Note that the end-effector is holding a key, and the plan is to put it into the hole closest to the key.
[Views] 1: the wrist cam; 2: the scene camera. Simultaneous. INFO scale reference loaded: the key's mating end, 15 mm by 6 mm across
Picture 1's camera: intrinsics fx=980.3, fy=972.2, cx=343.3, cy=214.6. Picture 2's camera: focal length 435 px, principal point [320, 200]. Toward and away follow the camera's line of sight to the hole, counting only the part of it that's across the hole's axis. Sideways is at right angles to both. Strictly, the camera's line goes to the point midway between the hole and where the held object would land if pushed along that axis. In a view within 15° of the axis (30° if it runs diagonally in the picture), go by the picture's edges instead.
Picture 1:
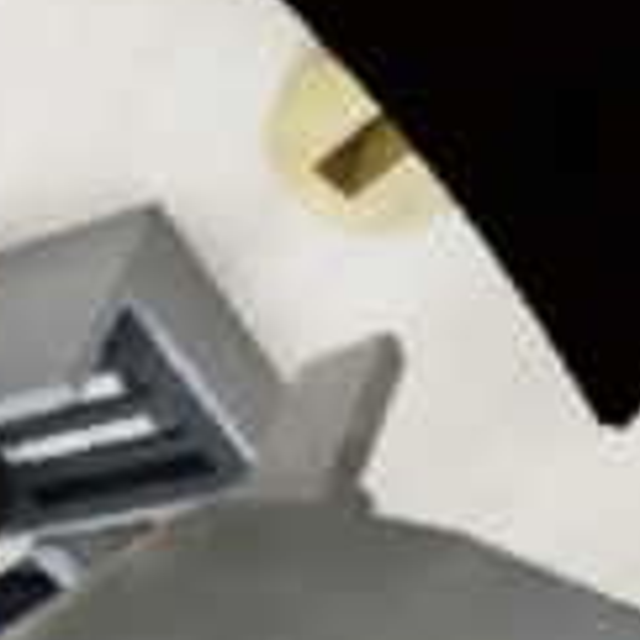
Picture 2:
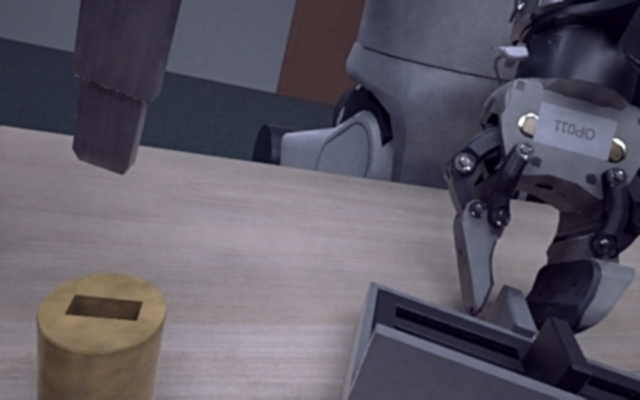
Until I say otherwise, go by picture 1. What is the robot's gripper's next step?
Tilt the key's back end 10° to the right, pivoting on its leading end. Roll it 8° anticlockwise, as seen from its back end. Move the key 3.2 mm to the left and 1.6 mm further from the camera. Then push it straight in.

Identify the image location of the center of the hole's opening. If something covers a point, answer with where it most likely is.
[370, 151]

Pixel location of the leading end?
[360, 345]

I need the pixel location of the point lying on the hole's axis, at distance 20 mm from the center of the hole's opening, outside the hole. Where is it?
[351, 243]

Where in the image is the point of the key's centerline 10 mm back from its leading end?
[329, 415]

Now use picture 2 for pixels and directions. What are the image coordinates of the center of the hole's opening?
[105, 307]

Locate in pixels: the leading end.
[102, 166]

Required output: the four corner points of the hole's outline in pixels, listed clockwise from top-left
[74, 294], [143, 301], [137, 321], [64, 314]

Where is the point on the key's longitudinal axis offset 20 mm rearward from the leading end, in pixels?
[117, 83]

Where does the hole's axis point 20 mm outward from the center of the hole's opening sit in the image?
[110, 241]

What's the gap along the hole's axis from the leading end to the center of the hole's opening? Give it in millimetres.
37.9 mm

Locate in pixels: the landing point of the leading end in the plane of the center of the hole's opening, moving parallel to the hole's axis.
[94, 302]

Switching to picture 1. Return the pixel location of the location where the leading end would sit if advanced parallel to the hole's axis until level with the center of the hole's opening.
[395, 146]
